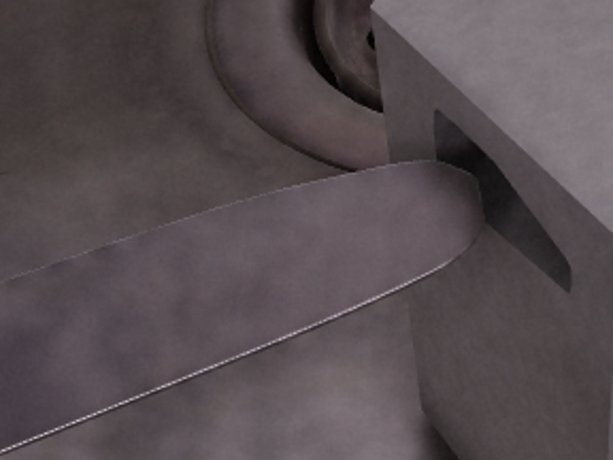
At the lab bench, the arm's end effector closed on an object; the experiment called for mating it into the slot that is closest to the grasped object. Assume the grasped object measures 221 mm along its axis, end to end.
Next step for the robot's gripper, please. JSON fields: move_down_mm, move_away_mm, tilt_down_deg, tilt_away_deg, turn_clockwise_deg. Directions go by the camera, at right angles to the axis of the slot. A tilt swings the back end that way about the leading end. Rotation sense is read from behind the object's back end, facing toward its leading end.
{"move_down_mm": 1.7, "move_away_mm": -0.9, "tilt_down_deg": 4, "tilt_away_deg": -1, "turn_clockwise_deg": 0}
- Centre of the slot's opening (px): (498, 201)
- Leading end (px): (480, 185)
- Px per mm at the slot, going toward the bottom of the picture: 13.4
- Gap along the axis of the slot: 0 mm
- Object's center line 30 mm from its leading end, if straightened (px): (121, 358)
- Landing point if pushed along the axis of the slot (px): (485, 183)
